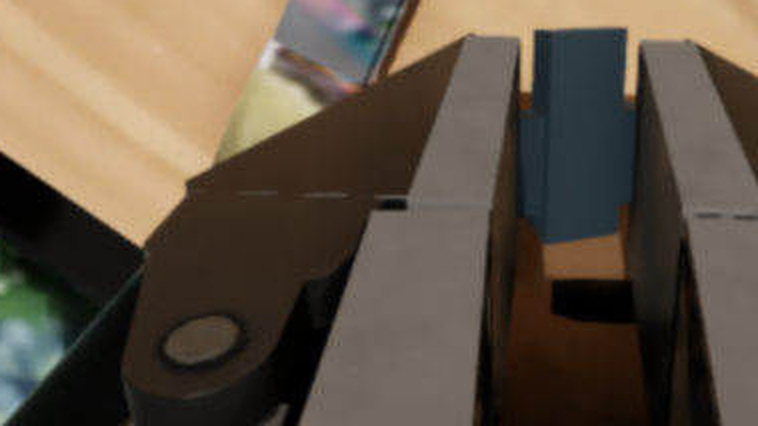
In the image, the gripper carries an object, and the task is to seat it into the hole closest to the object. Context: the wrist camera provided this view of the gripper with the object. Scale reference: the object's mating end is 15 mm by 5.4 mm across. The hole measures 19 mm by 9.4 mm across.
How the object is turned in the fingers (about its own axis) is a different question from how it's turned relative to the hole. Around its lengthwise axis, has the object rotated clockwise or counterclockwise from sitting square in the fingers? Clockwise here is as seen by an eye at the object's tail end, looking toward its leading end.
counterclockwise
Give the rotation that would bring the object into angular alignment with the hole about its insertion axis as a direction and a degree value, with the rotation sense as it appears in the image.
clockwise 25 deg
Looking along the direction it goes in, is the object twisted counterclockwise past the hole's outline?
Yes.
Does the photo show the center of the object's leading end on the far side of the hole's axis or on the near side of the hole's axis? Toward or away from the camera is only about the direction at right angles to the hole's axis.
near side
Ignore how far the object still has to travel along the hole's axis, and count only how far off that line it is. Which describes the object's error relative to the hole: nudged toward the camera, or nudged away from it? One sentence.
It's nudged toward the camera.
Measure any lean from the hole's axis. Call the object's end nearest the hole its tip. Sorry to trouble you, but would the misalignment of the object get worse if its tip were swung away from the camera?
No
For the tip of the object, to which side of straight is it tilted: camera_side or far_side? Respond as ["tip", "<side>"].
["tip", "camera_side"]
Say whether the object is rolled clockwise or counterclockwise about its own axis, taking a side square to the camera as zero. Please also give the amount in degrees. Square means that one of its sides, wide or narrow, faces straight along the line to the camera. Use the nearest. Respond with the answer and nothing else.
counterclockwise, 26°
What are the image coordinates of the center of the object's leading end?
(572, 231)
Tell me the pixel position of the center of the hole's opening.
(625, 300)
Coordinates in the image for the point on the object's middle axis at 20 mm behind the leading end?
(577, 61)
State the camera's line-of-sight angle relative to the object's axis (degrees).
67°
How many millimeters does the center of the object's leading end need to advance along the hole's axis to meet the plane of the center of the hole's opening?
13.6 mm
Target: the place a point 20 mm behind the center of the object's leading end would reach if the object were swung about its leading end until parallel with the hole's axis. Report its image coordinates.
(576, 67)
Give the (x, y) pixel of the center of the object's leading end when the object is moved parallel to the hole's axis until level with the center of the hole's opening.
(570, 330)
